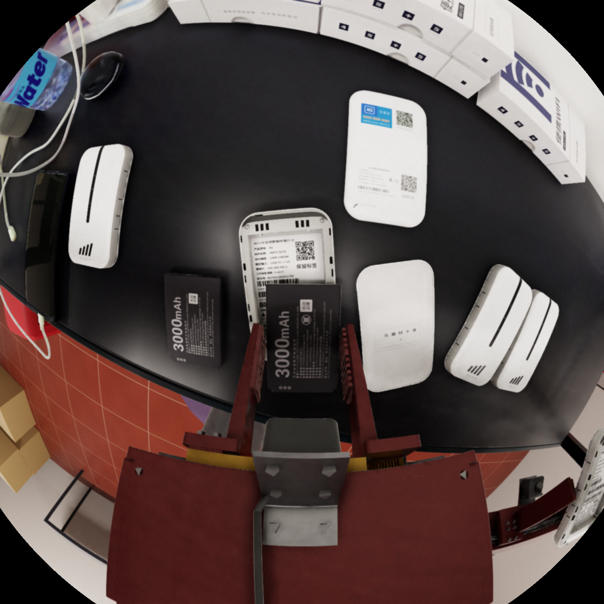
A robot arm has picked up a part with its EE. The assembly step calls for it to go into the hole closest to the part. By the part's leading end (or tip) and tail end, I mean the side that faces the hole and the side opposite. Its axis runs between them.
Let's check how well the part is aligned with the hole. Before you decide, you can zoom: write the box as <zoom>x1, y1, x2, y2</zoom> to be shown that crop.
<zoom>90, 150, 450, 510</zoom>
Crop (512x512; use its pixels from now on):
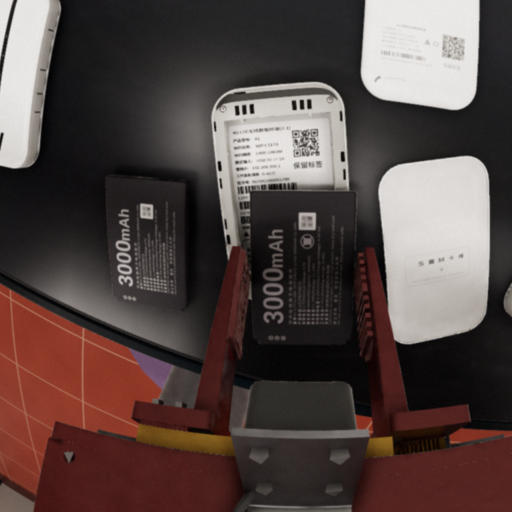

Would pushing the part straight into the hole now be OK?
Not yet. Swing the part's tail end 7.4 deg away from the camera, pivoting on its leading end. Roll it 4.6 deg counterclockwise, as seen from its tail end. Shift the part 12.2 mm left and 32.3 mm toward the camera. Then push it straight in.

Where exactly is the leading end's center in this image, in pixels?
[302, 268]

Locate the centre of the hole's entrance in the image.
[283, 198]

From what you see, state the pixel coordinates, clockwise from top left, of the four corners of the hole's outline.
[223, 120], [331, 111], [340, 271], [241, 276]

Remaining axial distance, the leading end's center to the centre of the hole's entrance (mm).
Can't tell exactly from nearly end-on: roughly 0 to 11 mm. A look from the side would help.

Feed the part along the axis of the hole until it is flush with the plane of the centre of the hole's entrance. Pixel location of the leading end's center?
[302, 264]

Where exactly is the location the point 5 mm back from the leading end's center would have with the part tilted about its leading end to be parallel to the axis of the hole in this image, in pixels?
[302, 273]
